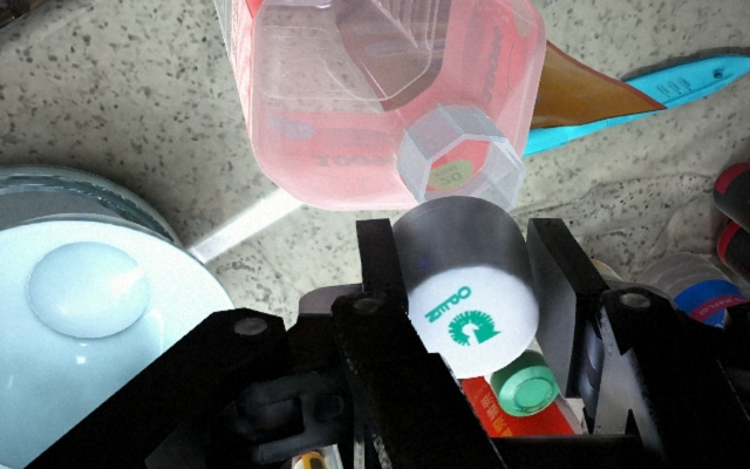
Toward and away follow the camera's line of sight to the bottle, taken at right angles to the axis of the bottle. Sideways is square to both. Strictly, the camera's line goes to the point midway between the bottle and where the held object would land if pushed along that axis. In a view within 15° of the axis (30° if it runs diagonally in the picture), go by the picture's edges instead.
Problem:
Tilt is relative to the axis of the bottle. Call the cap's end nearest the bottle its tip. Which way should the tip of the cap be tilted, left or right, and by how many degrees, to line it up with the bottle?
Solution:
Left, 10 degrees
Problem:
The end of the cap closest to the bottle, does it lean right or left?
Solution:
It leans right.
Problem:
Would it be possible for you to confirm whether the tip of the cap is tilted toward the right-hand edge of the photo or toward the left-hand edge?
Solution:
It is tilted toward the right-hand edge.
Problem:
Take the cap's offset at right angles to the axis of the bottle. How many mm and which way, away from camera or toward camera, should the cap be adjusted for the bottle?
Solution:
2.3 mm toward the camera.
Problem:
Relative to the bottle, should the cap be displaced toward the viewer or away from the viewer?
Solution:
Toward the viewer
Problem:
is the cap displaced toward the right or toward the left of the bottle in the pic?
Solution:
toward the left
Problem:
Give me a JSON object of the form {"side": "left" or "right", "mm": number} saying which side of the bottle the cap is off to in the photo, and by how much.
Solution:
{"side": "left", "mm": 13.4}
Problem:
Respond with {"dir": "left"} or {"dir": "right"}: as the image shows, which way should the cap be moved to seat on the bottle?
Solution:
{"dir": "right"}
